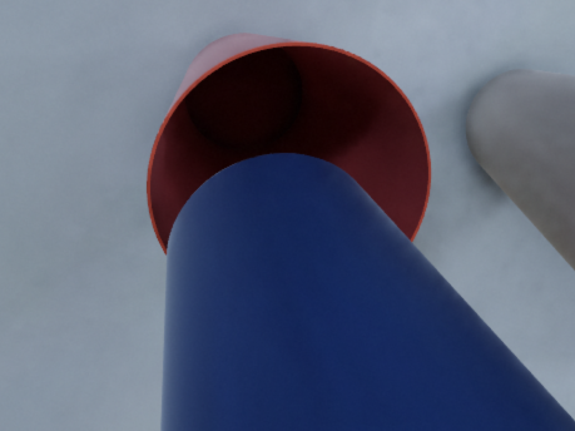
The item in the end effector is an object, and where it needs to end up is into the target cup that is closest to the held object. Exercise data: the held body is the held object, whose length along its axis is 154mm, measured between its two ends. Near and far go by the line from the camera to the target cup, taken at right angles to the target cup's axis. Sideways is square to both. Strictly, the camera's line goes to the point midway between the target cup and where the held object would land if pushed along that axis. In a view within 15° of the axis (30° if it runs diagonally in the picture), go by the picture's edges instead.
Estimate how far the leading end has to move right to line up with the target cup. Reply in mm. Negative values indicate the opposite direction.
13.0
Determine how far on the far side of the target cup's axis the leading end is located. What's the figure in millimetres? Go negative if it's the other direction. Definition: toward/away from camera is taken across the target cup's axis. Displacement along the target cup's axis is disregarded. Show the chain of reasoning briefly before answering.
Leading end at (272, 243), target cup at (294, 185)
Gap along the axis ≈ 24.4 mm
Pushed straight in, it lands at (262, 214)
Its miss has a component of 13.5 px farther from the camera
Scale that way ≈ 2.97 px/mm
Offset = 13.5 / 2.97 = 4.5 mm
=> 4.5
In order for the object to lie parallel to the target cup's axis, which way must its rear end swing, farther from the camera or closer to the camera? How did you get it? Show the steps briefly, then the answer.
Leading end at (272, 243)
50 mm back along its center line: (315, 358)
If it were straight, that would be at (303, 324)
The difference has a component of 38.2 px farther from the camera
At about 3.85 px/mm, that's 38.2 / 3.85 = 9.9 mm
Its rear end leans asin(9.9 / 50) = 11° that way, so its leading end points closer to the camera
=> closer
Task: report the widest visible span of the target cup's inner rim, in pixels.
281
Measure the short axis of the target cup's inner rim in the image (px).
262
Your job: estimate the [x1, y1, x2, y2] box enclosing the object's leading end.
[168, 150, 370, 326]
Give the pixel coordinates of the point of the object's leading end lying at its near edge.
(233, 161)
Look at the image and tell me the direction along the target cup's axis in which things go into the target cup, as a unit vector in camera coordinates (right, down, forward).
[-0.21, -0.24, 0.95]
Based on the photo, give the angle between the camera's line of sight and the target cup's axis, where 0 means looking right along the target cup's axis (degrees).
20
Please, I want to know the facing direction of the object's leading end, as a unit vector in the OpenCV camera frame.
[-0.27, -0.41, 0.87]
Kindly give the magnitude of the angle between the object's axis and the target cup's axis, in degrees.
11
